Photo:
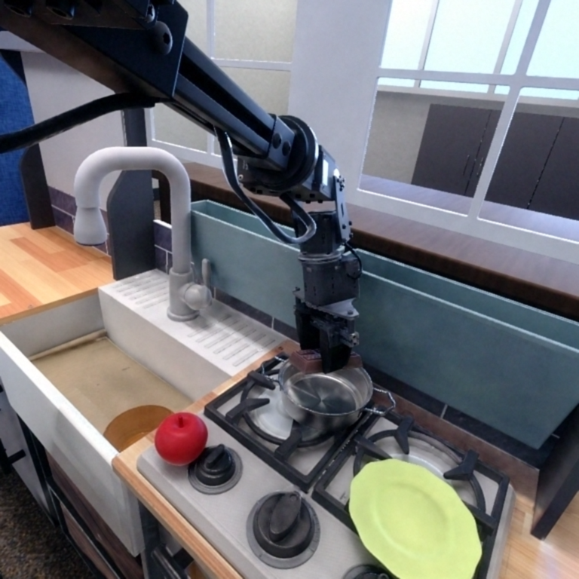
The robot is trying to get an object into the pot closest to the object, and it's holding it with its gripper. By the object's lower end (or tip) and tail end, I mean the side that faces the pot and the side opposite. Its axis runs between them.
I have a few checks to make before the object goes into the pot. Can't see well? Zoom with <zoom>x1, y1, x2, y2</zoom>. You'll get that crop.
<zoom>250, 310, 450, 510</zoom>
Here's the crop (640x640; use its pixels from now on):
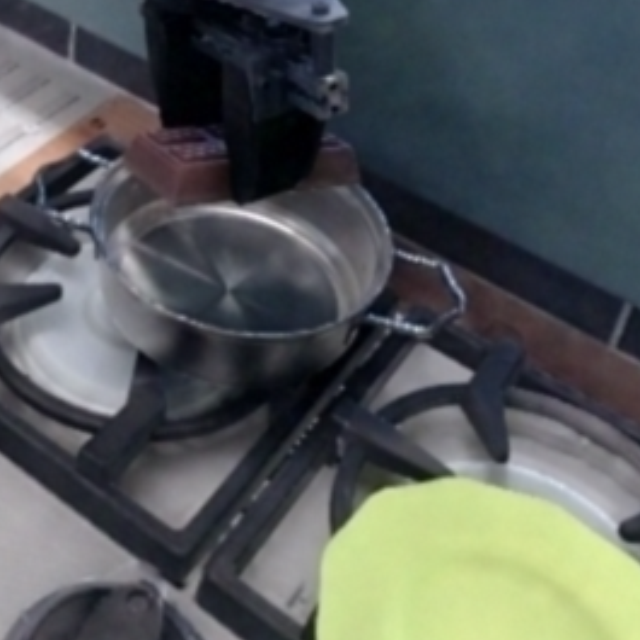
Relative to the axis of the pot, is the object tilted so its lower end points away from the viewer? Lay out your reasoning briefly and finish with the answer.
Lower end at (241, 174)
10 mm back along its center line: (245, 143)
If it were straight, that would be at (245, 148)
The difference has a component of 5.6 px away from the viewer
At about 1.98 px/mm, that's 5.6 / 1.98 = 2.8 mm
Its tail end leans asin(2.8 / 10) = 16° that way, so its lower end points toward the viewer
=> no
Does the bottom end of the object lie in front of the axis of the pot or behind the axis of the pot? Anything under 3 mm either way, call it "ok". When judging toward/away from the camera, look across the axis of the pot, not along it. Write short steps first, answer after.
Lower end at (241, 174), pot at (240, 221)
Gap along the axis ≈ 26.9 mm
Pushed straight in, it lands at (229, 240)
Its miss has a component of 20.7 px toward the viewer
Scale that way ≈ 2.08 px/mm
Offset = 20.7 / 2.08 = 10.0 mm
=> in front
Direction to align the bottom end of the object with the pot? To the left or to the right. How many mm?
2.4 mm right
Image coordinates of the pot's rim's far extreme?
(255, 134)
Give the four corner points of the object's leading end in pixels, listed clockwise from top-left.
(118, 163), (298, 144), (362, 184), (173, 209)
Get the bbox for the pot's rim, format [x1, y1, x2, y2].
[93, 131, 387, 334]
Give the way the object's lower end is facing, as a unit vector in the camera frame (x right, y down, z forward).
[-0.10, 0.98, 0.19]
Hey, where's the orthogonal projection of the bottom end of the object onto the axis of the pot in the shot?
(252, 156)
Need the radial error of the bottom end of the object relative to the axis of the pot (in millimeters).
10.2
